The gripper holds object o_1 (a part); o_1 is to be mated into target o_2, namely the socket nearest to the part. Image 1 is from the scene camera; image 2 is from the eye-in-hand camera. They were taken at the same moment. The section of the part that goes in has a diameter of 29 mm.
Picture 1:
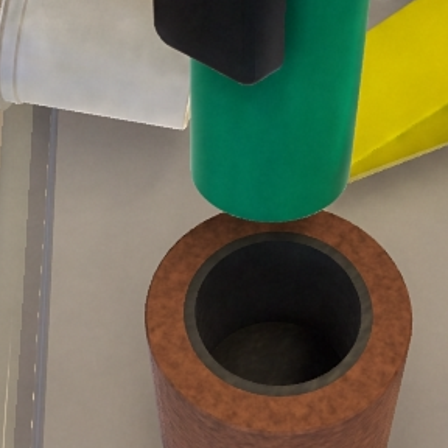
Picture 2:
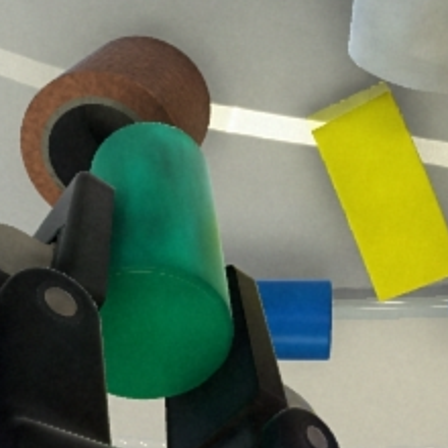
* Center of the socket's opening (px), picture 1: (277, 310)
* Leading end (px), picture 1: (270, 172)
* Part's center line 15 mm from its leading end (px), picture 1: (273, 105)
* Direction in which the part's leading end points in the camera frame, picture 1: [0.02, 0.75, 0.66]
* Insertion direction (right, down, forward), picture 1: [0.05, 0.56, 0.82]
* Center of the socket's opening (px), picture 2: (98, 155)
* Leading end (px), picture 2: (150, 176)
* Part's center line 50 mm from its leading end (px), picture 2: (149, 300)
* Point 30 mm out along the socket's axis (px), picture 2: (58, 204)
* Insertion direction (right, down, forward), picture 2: [0.26, -0.39, 0.88]
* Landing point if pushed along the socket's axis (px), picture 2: (165, 150)
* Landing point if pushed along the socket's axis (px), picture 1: (268, 223)
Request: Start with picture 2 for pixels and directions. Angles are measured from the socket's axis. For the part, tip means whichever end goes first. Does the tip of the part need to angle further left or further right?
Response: Further right
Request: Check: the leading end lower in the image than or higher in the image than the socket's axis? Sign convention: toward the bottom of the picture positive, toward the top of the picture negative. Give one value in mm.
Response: -3.7
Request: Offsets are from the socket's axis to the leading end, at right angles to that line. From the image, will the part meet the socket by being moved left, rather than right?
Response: Yes
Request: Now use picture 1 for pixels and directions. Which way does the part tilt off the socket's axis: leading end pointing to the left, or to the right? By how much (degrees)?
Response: Left, 1 degree
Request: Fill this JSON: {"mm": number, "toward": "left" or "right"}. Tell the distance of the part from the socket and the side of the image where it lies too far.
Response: {"mm": 2.1, "toward": "left"}
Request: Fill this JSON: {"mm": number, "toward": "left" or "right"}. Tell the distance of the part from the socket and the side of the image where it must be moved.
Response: {"mm": 2.1, "toward": "right"}
